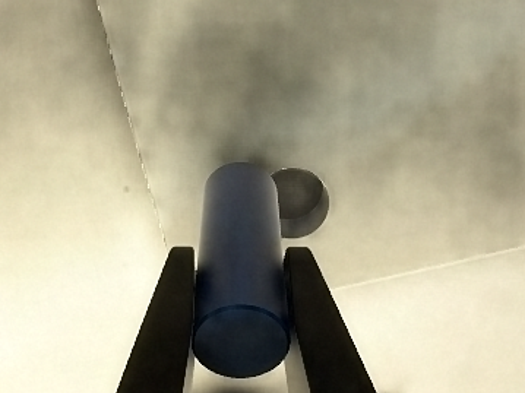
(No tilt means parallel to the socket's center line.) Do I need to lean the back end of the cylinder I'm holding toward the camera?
Yes.
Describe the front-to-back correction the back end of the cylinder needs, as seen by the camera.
Leaning toward the camera
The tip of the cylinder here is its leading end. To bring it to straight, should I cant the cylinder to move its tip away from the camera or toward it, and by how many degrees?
Tip away from the camera, 12.9°
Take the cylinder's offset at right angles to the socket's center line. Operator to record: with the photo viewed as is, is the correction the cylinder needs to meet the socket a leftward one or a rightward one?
Rightward
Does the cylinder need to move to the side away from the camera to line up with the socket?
Yes
